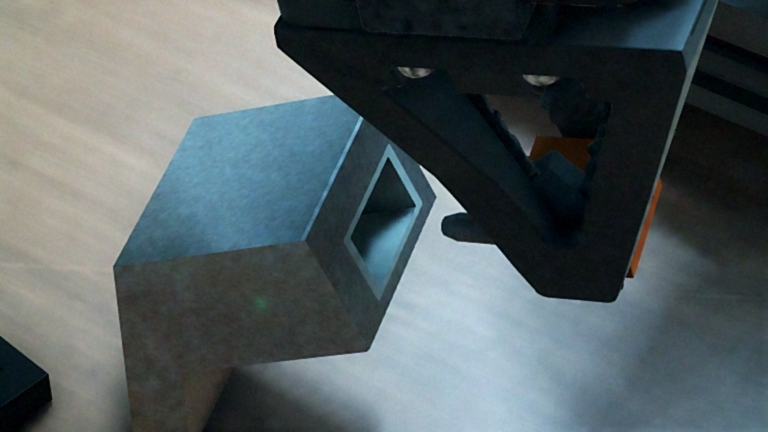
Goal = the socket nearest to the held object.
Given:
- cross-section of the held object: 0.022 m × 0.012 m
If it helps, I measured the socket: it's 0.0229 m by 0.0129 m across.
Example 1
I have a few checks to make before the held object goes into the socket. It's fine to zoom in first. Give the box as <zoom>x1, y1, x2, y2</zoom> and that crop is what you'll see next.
<zoom>210, 40, 490, 320</zoom>
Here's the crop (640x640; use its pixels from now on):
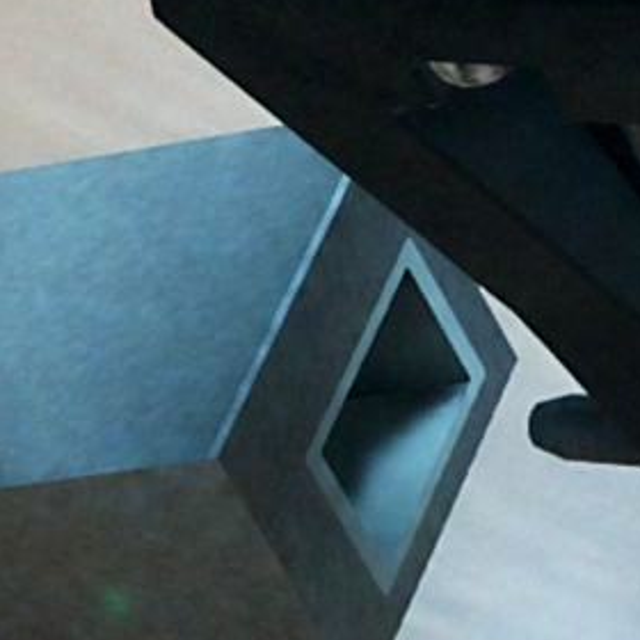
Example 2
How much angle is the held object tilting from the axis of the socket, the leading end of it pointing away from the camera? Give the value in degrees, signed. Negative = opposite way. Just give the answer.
-8
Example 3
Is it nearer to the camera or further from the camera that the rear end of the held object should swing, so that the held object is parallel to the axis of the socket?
Nearer
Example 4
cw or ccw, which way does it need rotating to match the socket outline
cw
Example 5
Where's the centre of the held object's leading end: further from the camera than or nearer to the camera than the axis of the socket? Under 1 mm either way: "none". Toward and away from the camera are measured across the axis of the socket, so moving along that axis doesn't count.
Nearer
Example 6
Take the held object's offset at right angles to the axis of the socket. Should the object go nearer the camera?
No
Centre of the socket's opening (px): [397, 415]
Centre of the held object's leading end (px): [558, 355]
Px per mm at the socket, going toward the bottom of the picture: 12.2
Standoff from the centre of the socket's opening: 16.9 mm
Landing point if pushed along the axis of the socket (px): [378, 381]
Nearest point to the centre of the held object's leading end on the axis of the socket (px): [577, 389]
